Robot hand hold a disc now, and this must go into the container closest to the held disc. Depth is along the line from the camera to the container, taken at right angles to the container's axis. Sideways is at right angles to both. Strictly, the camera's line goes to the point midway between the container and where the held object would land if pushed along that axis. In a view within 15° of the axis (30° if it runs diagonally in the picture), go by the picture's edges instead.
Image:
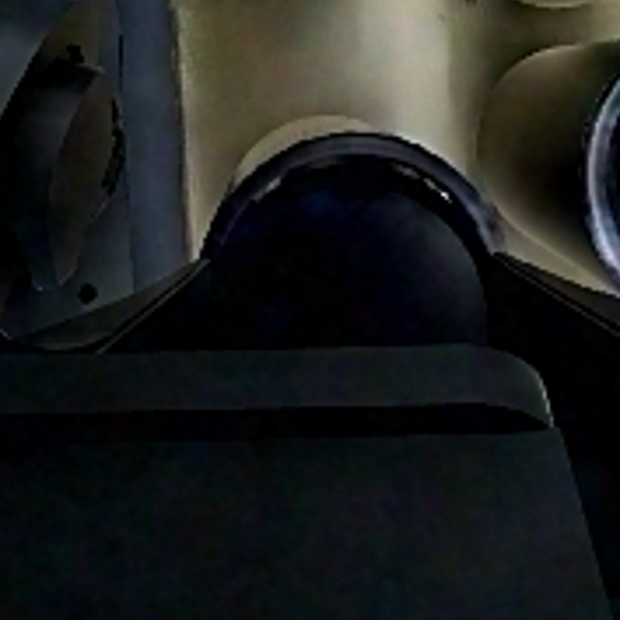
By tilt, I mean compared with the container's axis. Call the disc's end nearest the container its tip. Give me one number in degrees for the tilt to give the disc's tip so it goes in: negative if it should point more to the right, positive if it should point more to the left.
+4°
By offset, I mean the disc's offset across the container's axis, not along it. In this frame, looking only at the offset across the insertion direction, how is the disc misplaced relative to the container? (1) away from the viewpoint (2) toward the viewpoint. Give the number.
2
